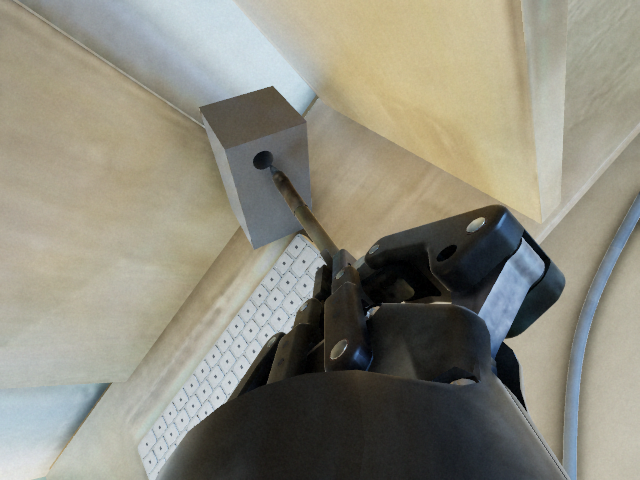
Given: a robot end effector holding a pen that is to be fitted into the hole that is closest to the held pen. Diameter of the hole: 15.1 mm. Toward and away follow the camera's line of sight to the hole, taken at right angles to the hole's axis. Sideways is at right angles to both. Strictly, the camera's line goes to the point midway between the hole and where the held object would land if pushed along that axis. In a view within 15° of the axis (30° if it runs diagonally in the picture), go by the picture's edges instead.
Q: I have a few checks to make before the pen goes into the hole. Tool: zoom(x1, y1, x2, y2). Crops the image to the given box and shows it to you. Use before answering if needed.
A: zoom(220, 110, 320, 210)
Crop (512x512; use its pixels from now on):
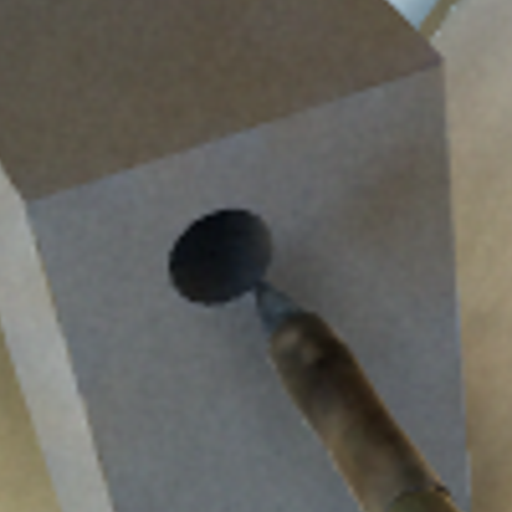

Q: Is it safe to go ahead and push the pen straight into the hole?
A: No. Move the pen 2.0 mm left and 7.1 mm towards the camera. Then guide it straight in.

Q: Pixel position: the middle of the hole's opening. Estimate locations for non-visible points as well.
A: [222, 257]

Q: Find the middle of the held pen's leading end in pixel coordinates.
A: [260, 286]

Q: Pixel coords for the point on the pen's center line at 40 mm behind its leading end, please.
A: [384, 465]

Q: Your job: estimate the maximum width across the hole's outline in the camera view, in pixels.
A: 112 px

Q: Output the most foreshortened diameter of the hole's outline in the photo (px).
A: 87 px

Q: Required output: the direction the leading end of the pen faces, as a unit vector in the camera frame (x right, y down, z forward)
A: [-0.47, -0.68, 0.56]

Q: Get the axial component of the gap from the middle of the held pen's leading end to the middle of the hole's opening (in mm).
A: 1.0 mm

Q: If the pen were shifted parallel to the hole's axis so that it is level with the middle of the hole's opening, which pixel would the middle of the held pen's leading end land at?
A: [257, 282]

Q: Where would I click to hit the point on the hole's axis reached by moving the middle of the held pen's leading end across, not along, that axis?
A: [225, 261]
